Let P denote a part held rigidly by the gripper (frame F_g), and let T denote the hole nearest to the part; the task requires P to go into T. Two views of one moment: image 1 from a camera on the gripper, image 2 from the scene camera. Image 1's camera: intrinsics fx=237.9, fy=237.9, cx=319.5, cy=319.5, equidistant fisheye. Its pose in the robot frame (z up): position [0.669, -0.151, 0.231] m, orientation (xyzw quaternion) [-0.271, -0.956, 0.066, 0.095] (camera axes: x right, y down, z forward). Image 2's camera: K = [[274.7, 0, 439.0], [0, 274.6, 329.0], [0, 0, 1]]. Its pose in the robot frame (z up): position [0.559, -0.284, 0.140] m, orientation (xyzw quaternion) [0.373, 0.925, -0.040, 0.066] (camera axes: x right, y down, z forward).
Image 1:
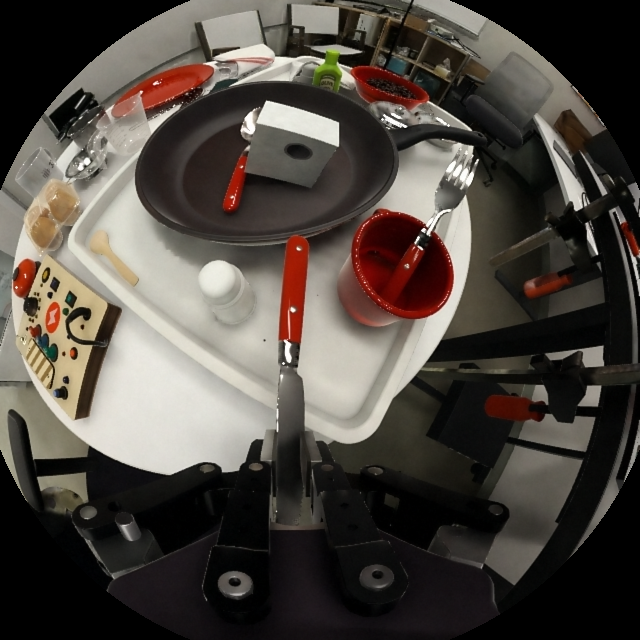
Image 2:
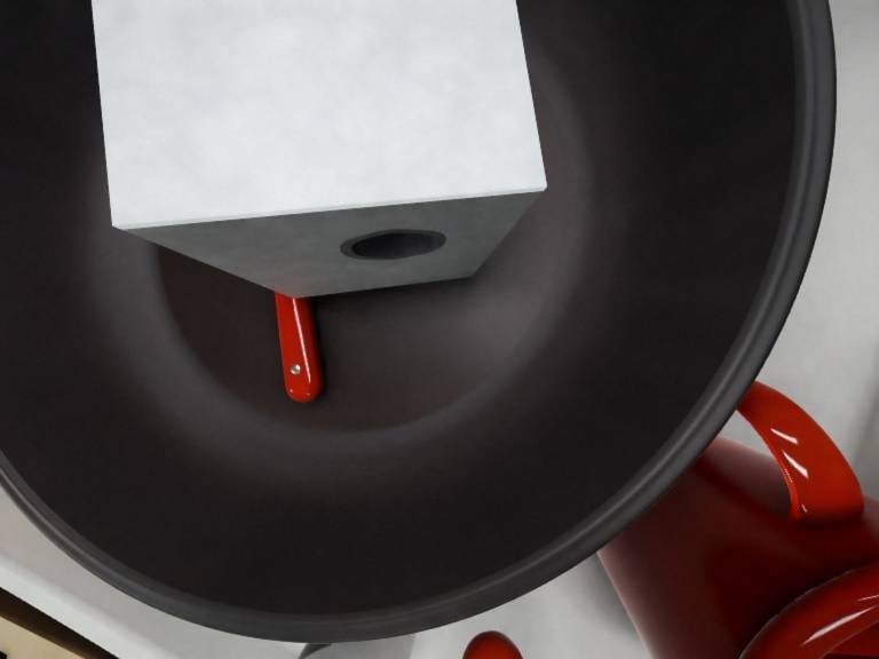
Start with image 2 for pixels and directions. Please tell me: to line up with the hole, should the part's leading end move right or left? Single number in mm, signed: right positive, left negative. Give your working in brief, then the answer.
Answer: Leading end at [488, 634], hole at [394, 246]
Gap along the axis ≈ 104.9 mm
Pushed straight in, it lands at [430, 239]
Its miss has a component of 36.7 px right
Scale that way ≈ 3.6 px/mm
Offset = 36.7 / 3.6 = 10.2 mm
Answer: -10.2
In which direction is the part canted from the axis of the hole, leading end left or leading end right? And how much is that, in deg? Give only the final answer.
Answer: Right, 3 degrees
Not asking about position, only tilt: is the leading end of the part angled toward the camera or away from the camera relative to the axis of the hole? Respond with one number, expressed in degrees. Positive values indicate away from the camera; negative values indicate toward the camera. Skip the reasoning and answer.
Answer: +15
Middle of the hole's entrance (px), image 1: [298, 151]
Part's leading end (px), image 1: [298, 237]
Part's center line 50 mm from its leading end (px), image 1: [293, 290]
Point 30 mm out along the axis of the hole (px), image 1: [295, 170]
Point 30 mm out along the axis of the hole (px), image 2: [409, 352]
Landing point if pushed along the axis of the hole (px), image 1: [308, 152]
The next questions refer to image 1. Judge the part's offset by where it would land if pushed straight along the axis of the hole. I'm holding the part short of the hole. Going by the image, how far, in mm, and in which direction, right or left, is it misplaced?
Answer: 10.4 mm, right
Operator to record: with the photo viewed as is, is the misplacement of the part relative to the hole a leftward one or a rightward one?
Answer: Rightward
